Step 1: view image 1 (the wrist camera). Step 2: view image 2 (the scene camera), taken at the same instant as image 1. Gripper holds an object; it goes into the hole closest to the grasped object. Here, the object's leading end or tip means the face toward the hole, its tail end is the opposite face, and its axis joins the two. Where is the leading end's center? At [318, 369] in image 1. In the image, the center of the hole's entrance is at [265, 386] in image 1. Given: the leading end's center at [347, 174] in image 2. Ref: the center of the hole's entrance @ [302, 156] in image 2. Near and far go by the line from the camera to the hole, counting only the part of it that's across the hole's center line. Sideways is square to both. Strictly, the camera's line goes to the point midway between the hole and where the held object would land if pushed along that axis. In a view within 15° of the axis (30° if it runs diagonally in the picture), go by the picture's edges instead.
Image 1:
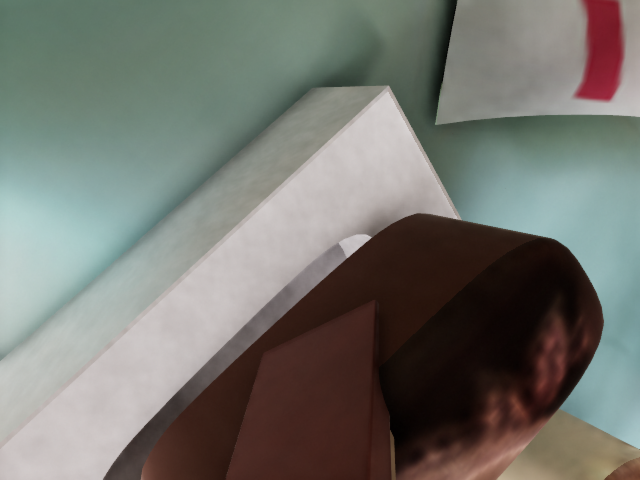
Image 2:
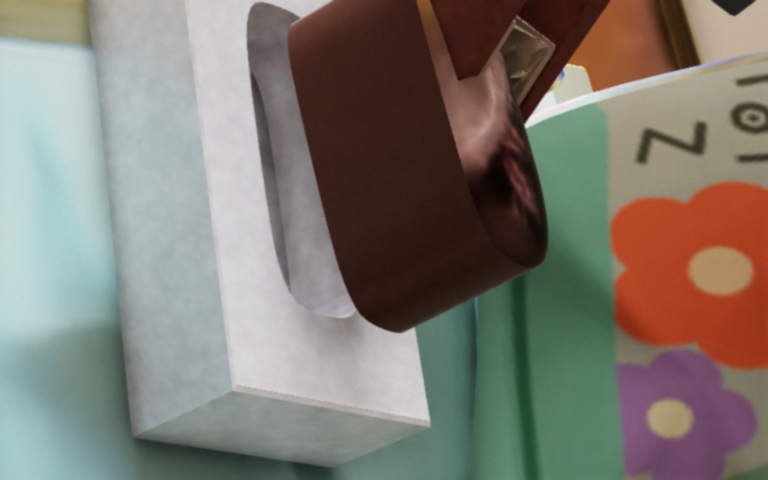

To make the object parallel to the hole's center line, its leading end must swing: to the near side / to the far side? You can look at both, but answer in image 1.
Near side

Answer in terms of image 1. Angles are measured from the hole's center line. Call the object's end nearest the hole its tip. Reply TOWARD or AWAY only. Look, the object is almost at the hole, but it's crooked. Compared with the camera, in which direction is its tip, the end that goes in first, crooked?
AWAY
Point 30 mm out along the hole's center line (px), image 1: [342, 452]
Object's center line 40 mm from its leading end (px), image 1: [423, 463]
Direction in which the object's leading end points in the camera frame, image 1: [-0.38, -0.15, 0.91]
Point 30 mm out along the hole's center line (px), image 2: [395, 104]
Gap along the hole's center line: 11.3 mm
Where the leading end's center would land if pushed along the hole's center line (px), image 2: [312, 192]
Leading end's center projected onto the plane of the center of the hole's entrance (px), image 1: [291, 350]
